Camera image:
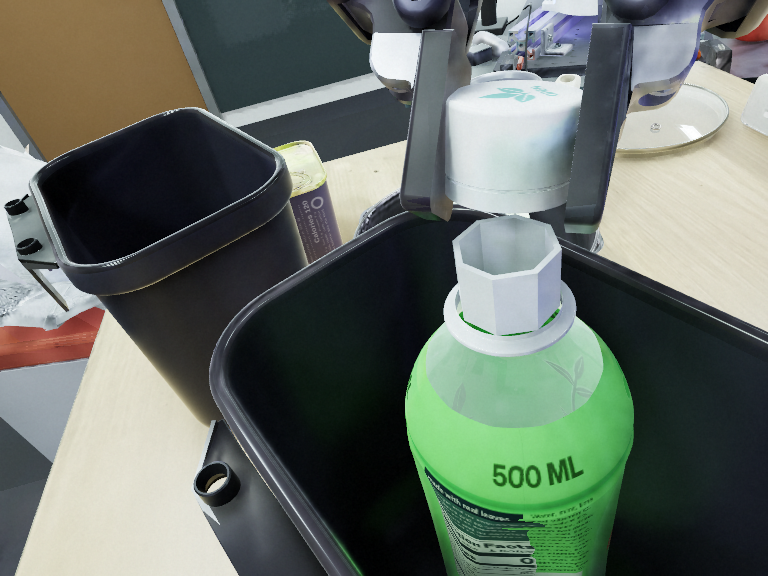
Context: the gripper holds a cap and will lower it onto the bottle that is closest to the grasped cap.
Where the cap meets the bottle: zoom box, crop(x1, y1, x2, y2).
crop(340, 30, 620, 310)
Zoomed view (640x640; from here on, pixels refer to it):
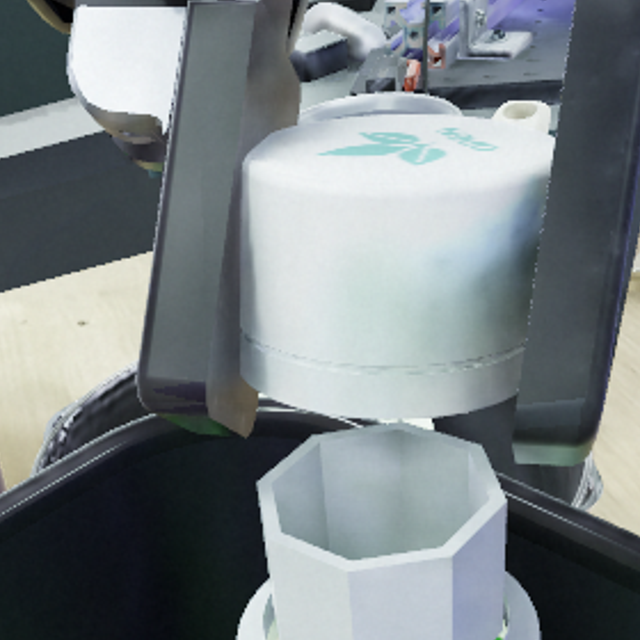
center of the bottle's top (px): (376, 491)
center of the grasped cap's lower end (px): (384, 360)
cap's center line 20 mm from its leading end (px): (398, 154)
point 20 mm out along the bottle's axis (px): (366, 310)
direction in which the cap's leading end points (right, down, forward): [0.06, 0.85, 0.53]
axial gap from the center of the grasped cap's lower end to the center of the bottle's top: 8.4 mm
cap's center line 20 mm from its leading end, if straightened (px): (375, 168)
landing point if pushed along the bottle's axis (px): (387, 429)
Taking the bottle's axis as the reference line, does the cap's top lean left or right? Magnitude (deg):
right, 6°
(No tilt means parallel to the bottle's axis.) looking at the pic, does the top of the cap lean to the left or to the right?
right
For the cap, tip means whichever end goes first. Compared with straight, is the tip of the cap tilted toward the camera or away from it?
The tip is tilted 10° toward the camera.
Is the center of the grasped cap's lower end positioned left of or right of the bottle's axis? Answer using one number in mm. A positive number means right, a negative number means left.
1.4
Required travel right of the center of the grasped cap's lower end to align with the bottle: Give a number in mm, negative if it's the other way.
-1.4
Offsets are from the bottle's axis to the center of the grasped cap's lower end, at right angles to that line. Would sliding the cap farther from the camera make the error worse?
Yes
